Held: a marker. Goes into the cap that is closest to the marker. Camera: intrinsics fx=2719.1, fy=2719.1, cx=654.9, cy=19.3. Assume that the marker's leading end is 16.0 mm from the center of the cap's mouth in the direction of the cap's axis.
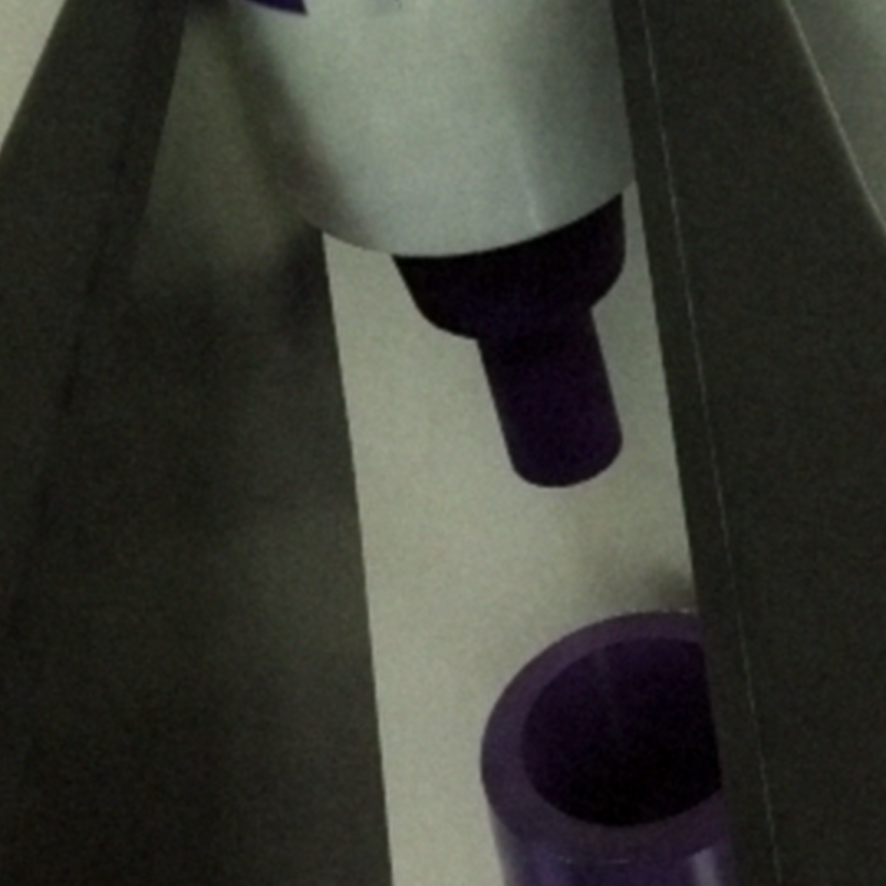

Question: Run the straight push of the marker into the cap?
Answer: Yes. It's lined up and straight, so guide it straight in.
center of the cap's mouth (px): (637, 728)
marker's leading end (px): (575, 480)
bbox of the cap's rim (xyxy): [521, 637, 755, 825]
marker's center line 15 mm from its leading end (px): (503, 210)
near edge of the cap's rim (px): (662, 820)
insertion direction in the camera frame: [0.18, 0.81, 0.55]
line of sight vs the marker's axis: 48 degrees
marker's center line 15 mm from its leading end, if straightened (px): (503, 213)
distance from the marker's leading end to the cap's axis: 0 mm
